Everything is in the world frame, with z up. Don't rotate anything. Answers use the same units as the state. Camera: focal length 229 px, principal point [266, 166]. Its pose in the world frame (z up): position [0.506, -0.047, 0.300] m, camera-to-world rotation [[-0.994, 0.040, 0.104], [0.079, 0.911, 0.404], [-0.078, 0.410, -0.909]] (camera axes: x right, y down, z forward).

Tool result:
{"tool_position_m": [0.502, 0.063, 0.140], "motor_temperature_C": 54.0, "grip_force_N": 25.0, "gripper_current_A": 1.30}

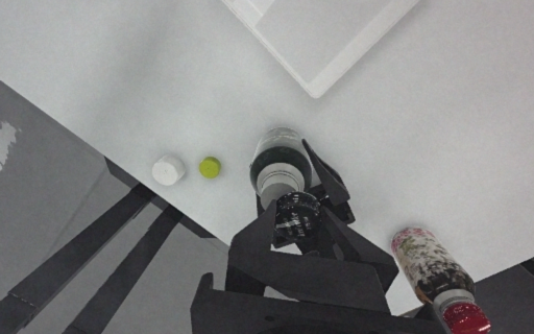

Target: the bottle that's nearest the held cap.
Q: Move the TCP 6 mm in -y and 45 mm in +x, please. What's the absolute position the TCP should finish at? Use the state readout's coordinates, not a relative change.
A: [0.547, 0.057, 0.140]
